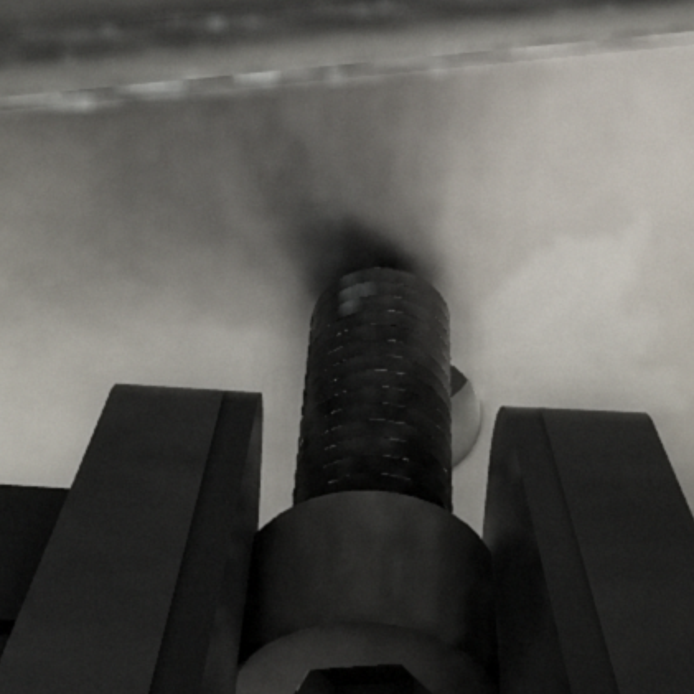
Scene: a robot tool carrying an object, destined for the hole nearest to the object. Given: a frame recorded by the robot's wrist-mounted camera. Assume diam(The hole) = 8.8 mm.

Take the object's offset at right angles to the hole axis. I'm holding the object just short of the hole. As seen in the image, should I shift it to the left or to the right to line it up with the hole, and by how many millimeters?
To the right, 2.0 mm
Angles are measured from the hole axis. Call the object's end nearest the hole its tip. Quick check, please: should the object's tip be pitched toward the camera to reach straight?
No
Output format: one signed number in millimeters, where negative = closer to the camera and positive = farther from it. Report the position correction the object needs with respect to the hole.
7.7
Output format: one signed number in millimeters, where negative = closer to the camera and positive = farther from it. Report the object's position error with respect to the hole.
-7.7
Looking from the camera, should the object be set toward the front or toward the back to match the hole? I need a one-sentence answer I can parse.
It should be set toward the back.
